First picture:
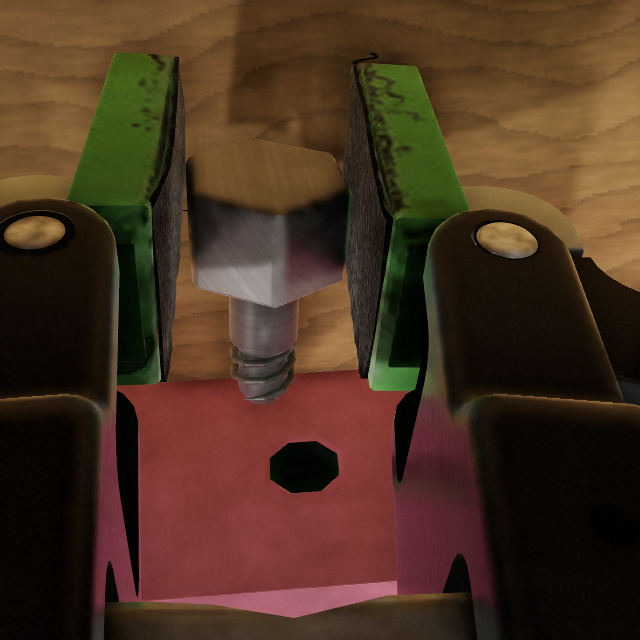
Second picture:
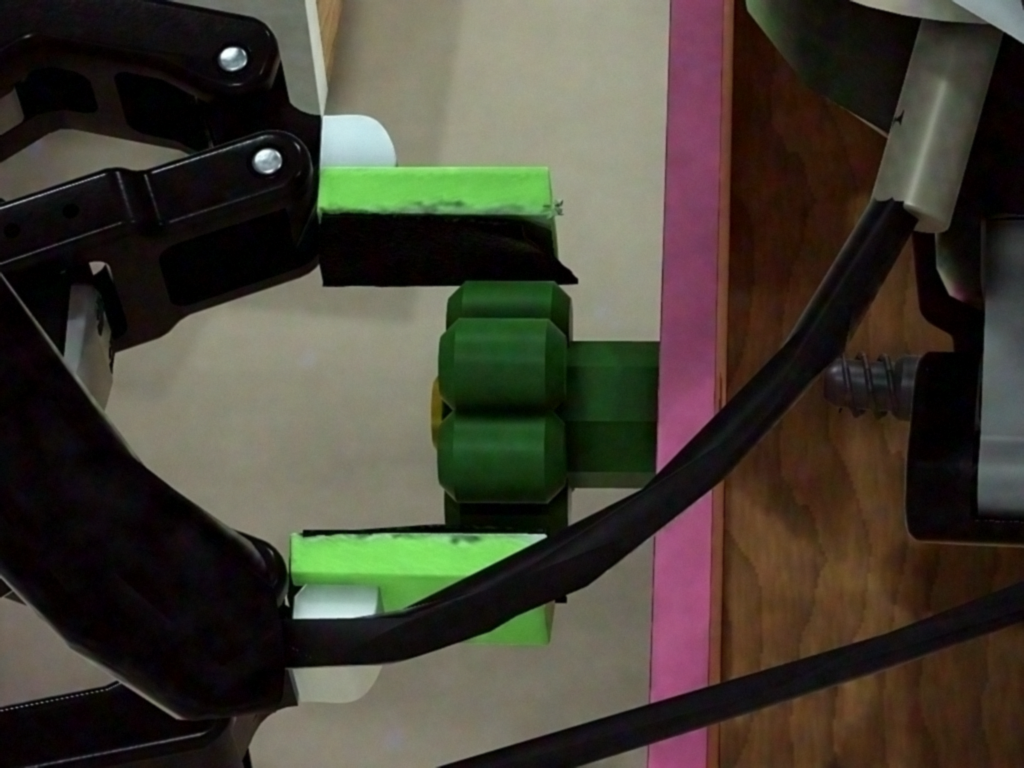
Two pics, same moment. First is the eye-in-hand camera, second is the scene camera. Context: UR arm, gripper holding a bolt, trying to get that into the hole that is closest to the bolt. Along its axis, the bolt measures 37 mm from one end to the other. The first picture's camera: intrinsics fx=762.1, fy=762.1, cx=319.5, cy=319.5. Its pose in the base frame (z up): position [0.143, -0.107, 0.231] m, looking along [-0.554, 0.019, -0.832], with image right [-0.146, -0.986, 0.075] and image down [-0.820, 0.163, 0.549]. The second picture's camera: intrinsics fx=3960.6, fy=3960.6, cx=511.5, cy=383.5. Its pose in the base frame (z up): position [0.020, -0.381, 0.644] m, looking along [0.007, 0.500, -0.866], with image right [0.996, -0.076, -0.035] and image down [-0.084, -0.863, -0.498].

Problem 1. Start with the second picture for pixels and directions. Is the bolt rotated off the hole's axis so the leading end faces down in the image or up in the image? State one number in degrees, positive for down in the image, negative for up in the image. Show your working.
Leading end at (824, 381)
10 mm back along its center line: (892, 387)
If it were straight, that would be at (892, 382)
The difference has a component of 5.1 px down in the image
At about 6.82 px/mm, that's 5.1 / 6.82 = 0.7 mm
Its back end leans asin(0.7 / 10) = 4° that way, so its leading end points up in the image
Answer: -4
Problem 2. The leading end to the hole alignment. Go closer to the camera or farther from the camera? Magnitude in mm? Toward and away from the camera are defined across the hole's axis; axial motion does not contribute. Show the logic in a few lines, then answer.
The second picture: leading end at (824, 381), hole at (720, 414)
The first picture: leading end at (262, 394), hole at (304, 462)
Let g be the gap along the axis, d the offset away from the second picture's camera, and s the offset downward in the second picture
s ≈ -4.9 mm
In the second picture it looks 15.1 mm out along the axis: 1.0 g + 0.03 d = 15.1
In the first picture it looks 10.7 mm out along the axis: 0.7 g + 0.62 d + 0.37 s = 10.7
Solving: g = 15.0 mm, d = 3.2 mm
Answer: Closer, 3.2 mm
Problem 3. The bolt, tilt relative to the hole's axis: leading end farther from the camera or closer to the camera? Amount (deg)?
Farther, 2°
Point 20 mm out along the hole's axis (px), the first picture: (299, 368)
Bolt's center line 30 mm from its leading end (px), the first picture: (266, 219)
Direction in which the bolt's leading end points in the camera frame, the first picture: [-0.06, 0.82, 0.57]
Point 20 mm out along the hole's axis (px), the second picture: (857, 415)
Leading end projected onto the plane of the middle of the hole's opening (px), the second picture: (721, 381)
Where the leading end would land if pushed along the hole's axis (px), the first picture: (268, 463)
